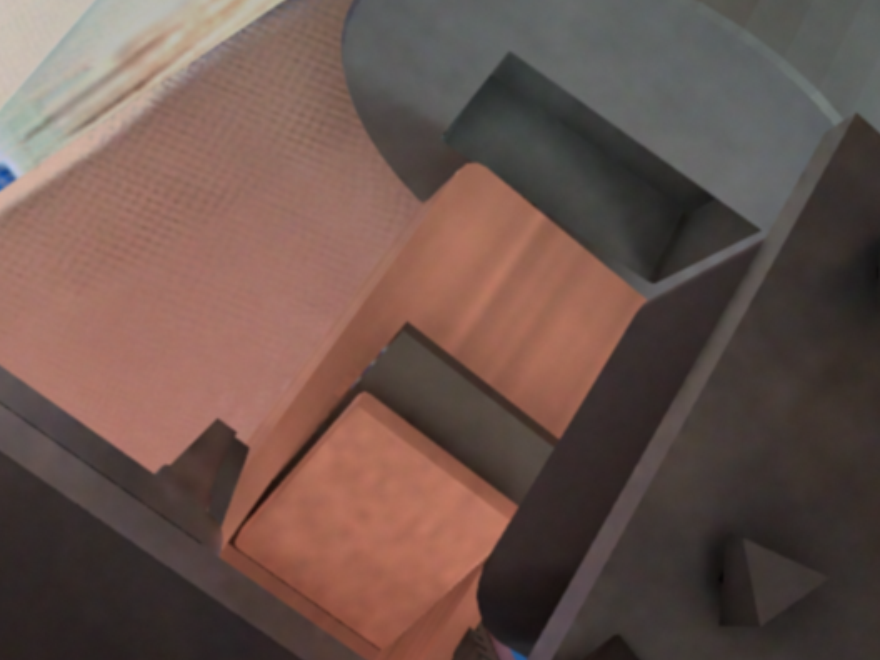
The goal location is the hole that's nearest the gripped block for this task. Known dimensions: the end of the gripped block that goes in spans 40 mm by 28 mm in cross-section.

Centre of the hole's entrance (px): (589, 181)
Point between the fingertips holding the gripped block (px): (334, 553)
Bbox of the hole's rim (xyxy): [439, 50, 762, 284]
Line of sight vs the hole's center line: 60°
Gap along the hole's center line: 4 mm
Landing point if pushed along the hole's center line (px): (545, 240)
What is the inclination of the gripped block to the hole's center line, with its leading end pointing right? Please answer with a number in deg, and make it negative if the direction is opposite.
+5
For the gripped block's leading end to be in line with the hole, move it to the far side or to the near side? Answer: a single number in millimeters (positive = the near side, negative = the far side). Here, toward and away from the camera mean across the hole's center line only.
+23
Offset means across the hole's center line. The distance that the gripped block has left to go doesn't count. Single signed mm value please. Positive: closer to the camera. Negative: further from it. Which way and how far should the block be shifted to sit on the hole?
23
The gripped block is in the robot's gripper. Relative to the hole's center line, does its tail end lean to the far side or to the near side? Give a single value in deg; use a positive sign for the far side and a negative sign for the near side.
-1
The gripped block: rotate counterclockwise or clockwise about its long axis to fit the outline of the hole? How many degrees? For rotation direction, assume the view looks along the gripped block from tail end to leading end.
Counterclockwise, 2°
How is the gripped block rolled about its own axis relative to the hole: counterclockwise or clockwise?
Clockwise
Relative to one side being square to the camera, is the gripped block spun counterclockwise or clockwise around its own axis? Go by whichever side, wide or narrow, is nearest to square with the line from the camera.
Clockwise
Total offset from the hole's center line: 23 mm
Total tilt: 5°
